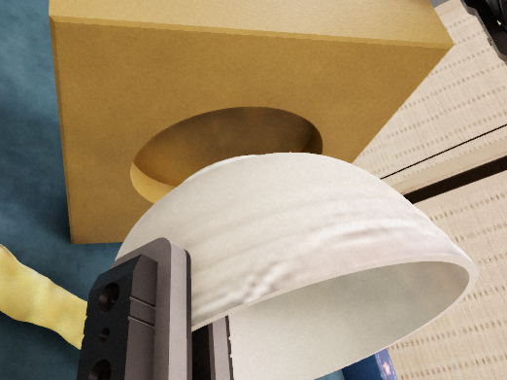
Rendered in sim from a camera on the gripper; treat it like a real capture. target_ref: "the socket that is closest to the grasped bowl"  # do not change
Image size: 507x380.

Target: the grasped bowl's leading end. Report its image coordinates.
[230, 198]

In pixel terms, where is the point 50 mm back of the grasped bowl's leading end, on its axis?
[277, 324]

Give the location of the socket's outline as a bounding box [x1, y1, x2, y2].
[130, 106, 322, 212]

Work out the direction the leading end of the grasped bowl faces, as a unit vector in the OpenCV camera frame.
[-0.28, -0.78, 0.57]

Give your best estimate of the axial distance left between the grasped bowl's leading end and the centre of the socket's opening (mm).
23.8 mm

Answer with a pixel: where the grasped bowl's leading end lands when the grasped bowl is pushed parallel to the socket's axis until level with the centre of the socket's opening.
[220, 147]

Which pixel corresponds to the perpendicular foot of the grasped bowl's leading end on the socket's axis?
[237, 217]

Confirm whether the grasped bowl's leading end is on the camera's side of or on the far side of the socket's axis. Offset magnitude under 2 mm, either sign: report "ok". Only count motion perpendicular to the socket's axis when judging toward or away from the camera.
Camera's side

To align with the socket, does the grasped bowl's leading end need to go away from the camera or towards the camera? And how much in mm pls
Away, 17.5 mm

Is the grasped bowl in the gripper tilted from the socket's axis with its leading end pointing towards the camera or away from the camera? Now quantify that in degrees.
Away, 5.0 degrees

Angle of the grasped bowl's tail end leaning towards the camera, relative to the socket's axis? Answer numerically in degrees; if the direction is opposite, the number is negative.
5.0

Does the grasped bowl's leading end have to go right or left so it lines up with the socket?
Right

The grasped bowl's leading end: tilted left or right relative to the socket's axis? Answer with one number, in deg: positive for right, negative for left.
-8.3

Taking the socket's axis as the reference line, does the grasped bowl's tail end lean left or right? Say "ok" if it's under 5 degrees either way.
Right

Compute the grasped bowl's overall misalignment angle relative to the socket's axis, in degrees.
9.7 degrees
